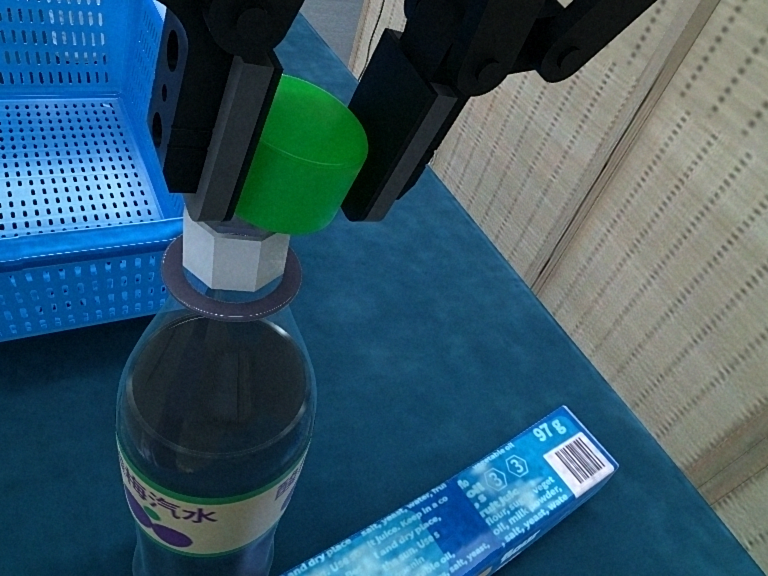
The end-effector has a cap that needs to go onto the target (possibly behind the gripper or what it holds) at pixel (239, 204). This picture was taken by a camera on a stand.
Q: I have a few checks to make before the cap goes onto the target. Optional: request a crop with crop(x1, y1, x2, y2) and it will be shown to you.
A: crop(100, 30, 440, 370)
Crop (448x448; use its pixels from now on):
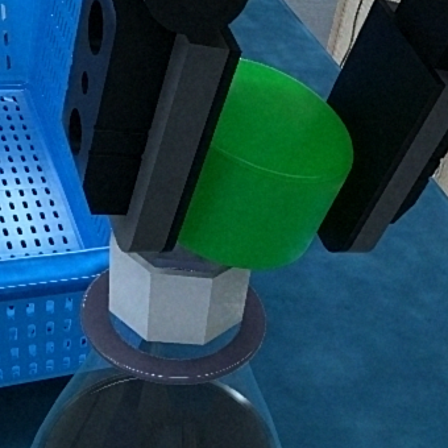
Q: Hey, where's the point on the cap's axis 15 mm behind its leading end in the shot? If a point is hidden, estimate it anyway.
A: [259, 134]
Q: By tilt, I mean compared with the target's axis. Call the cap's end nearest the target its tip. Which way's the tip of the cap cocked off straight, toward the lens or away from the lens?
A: Away
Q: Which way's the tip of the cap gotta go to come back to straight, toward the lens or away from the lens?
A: Toward
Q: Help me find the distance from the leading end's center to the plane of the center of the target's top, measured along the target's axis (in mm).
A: 6 mm
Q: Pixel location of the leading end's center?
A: [229, 202]
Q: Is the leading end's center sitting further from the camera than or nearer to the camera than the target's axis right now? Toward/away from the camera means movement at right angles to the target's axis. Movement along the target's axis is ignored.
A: further
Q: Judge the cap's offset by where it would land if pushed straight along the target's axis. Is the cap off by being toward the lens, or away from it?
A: Away from the lens, 2 mm.
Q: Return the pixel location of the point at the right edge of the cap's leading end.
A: [312, 229]
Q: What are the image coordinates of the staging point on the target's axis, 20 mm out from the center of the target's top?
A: [194, 129]
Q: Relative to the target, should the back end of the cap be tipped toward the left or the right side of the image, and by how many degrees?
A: Toward the left side, 11.6 degrees
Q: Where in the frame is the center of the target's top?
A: [184, 230]
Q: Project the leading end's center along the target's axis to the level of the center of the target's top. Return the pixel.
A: [226, 228]
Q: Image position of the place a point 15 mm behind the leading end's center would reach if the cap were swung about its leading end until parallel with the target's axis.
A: [240, 126]
